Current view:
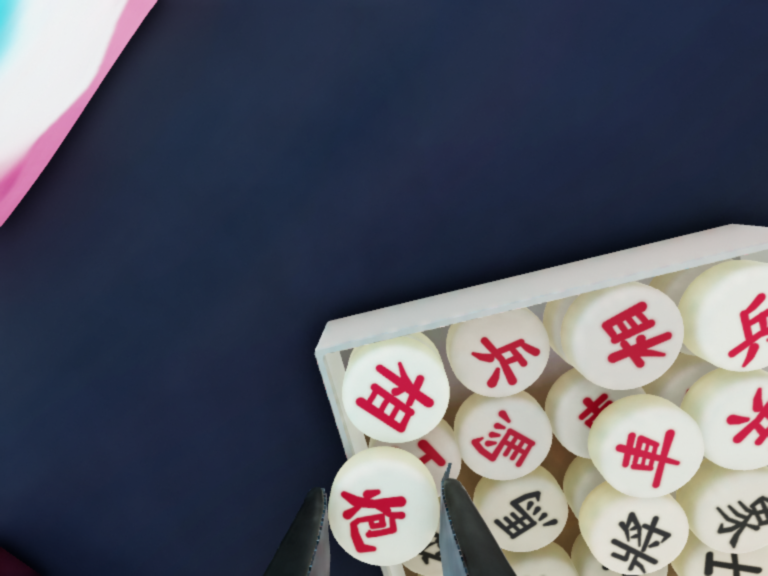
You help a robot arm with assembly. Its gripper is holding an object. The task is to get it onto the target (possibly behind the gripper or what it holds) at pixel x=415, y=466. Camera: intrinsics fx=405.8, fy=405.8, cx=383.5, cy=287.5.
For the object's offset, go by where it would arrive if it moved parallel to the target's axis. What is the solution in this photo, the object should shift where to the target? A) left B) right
B

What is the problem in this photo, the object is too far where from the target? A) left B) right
A

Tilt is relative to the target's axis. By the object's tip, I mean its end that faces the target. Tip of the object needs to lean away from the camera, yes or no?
No

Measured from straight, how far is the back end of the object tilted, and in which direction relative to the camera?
8°, toward the camera

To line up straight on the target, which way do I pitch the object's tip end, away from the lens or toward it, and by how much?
Toward the lens, 8°
